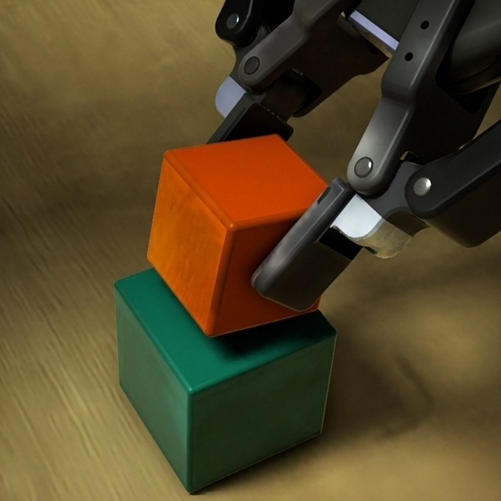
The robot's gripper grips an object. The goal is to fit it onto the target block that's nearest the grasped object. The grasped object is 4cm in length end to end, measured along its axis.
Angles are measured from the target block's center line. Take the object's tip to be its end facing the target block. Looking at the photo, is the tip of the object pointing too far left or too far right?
It's pointing too far left.
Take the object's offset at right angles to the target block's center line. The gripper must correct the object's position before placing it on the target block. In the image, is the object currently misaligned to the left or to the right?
To the right
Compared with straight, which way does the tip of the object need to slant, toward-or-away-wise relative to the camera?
Away from the camera
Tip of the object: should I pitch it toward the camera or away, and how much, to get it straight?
Away, 8°
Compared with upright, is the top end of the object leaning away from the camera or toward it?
away
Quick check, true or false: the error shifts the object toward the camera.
False
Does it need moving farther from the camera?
No.
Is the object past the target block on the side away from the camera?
Yes
